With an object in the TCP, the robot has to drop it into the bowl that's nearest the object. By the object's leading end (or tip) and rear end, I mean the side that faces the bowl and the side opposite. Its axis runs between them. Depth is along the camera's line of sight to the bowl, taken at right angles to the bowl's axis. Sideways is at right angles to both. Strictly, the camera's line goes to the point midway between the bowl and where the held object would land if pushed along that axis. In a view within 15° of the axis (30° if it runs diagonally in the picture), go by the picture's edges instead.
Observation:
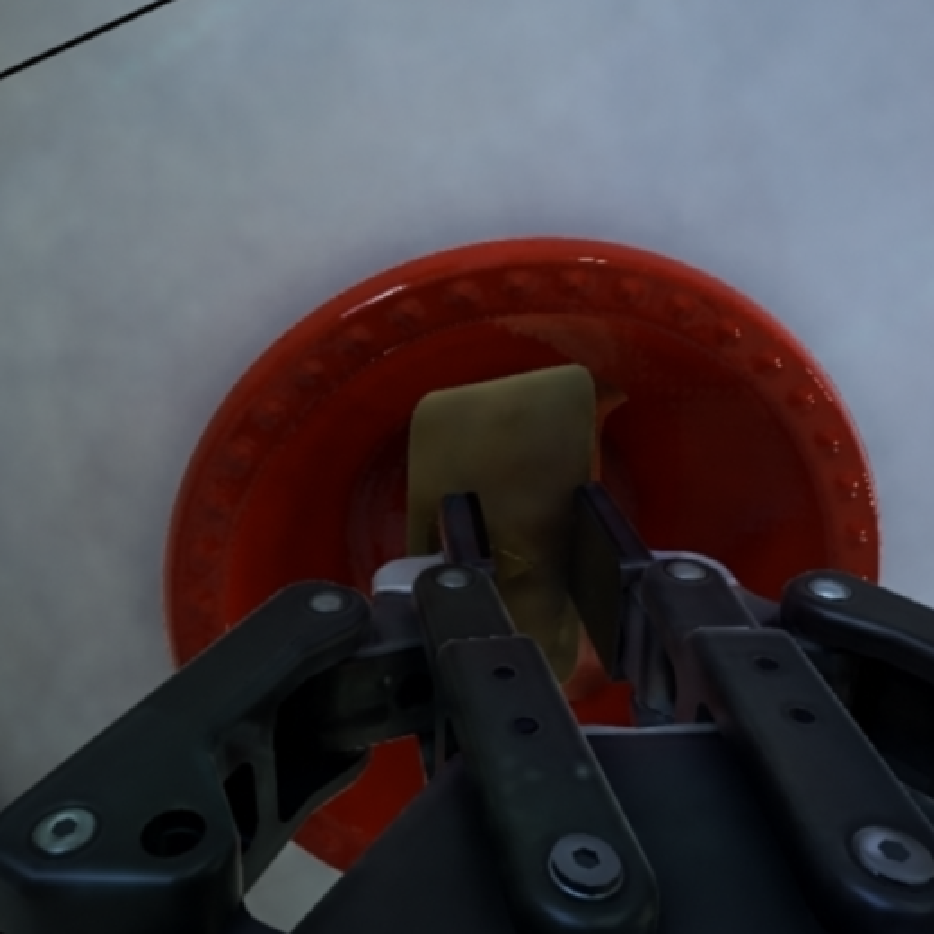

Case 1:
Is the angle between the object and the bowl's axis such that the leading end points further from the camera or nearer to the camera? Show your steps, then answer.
If it were straight, the object would be seen about 24° from end-on
It's seen about 27° from end-on
Its rear end leans 27 - 24 = 3° further from the camera, so its leading end points nearer to the camera
So: Nearer

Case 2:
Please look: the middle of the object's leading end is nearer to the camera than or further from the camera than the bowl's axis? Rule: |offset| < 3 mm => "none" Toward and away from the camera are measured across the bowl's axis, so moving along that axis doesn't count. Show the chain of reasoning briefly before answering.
Leading end at [497, 533], bowl at [533, 612]
Gap along the axis ≈ 3.4 mm
Pushed straight in, it lands at [493, 527]
Its miss has a component of 93.8 px nearer to the camera
Scale that way ≈ 4.55 px/mm
Offset = 93.8 / 4.55 = 20.6 mm
So: Nearer

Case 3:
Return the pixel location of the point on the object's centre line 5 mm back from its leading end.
[502, 544]

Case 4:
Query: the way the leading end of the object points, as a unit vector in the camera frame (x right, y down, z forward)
[-0.07, -0.31, 0.95]

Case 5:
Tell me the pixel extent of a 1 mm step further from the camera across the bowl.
4.4

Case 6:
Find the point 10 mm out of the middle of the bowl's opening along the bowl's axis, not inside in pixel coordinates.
[544, 636]

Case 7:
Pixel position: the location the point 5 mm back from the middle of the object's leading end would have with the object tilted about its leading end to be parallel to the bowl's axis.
[501, 543]
